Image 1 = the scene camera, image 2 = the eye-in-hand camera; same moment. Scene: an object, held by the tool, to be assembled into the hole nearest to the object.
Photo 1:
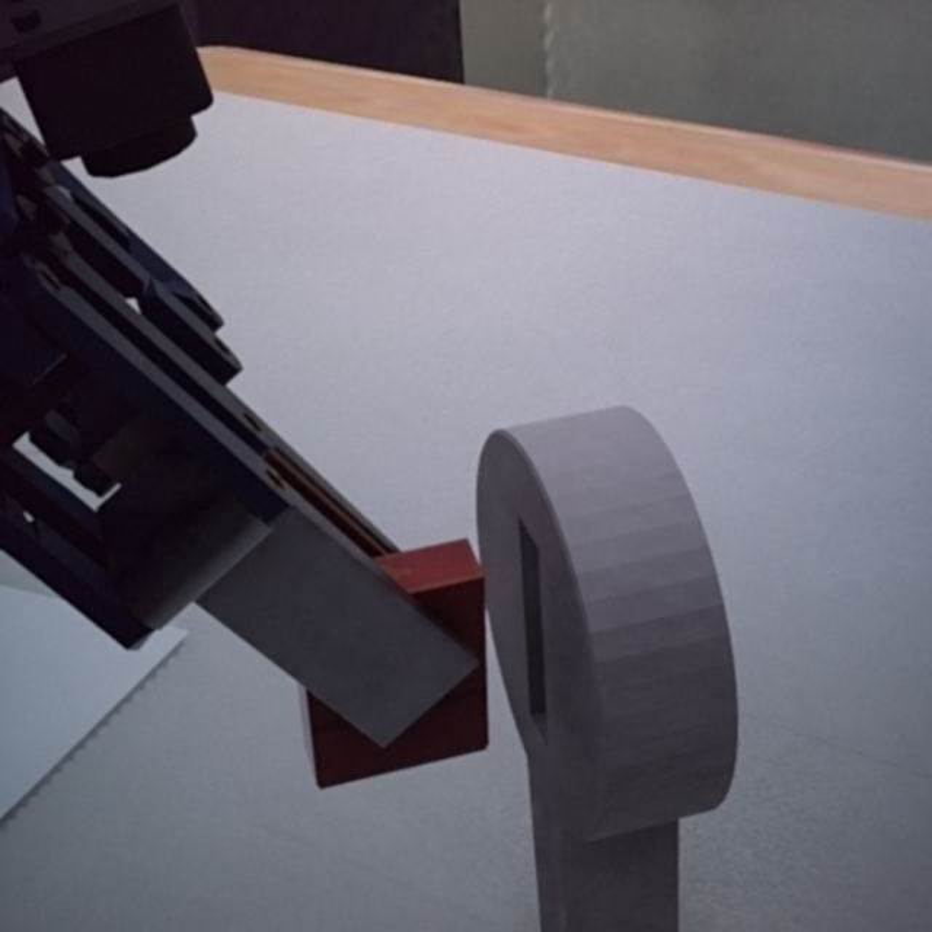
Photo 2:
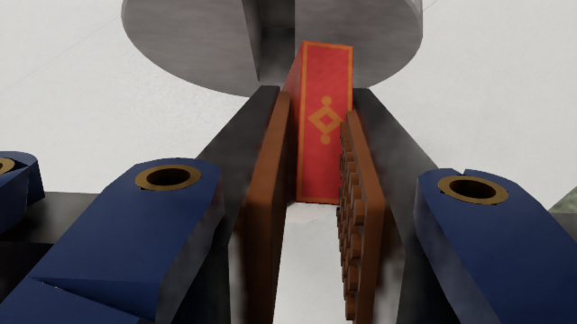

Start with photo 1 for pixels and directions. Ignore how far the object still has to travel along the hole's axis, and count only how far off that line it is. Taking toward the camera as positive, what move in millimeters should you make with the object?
-11.1 mm
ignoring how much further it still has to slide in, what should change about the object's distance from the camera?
make it farther
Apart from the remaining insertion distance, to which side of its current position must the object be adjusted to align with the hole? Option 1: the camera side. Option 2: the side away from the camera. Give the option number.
2
